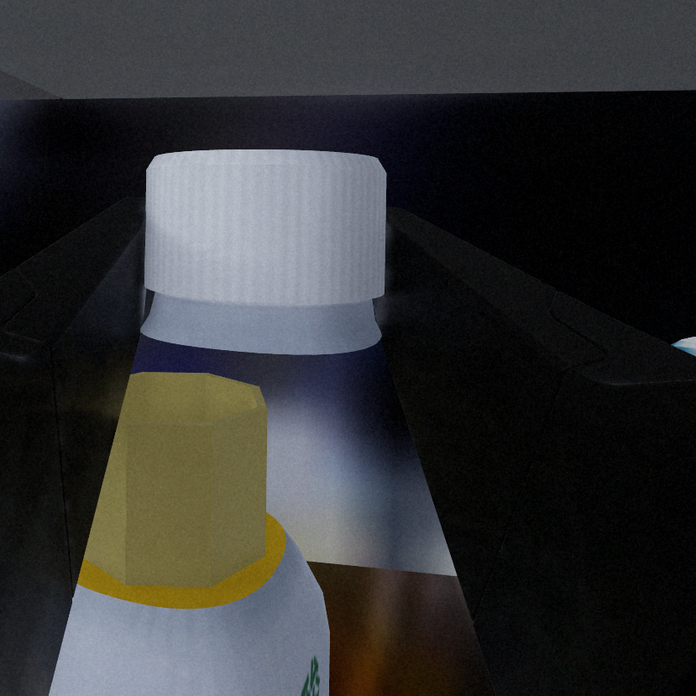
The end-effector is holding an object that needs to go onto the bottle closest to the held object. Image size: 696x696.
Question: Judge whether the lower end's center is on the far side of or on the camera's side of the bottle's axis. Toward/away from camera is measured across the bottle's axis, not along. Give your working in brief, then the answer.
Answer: Lower end at [261, 328], bottle at [173, 395]
Gap along the axis ≈ 11.7 mm
Pushed straight on, it lands at [259, 402]
Its miss has a component of 5.4 px towards the camera
Scale that way ≈ 1.84 px/mm
Offset = 5.4 / 1.84 = 2.9 mm
So: Camera's side

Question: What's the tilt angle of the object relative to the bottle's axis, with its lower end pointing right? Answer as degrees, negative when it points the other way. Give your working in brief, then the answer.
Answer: Lower end at [261, 328]
20 mm back along its center line: [263, 200]
If it were straight, that would be at [262, 200]
The difference has a component of 0.7 px right
At about 6.43 px/mm, that's 0.7 / 6.43 = 0.1 mm
Its top leans asin(0.1 / 20) = 0° that way
So: 0

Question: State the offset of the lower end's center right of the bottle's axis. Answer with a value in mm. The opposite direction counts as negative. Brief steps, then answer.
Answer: Lower end at [261, 328], bottle at [173, 395]
Gap along the axis ≈ 11.7 mm
Pushed straight on, it lands at [259, 402]
Its miss has a component of 86.3 px right
Scale that way ≈ 6.29 px/mm
Offset = 86.3 / 6.29 = 13.7 mm
So: 13.7

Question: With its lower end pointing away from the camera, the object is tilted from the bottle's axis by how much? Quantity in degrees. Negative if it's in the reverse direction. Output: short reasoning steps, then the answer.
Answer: If it were straight, the object would be seen about 79° from end-on
It's seen about 80° from end-on
Its top leans 80 - 79 = 1° away from the camera, so its lower end points towards the camera
So: -1
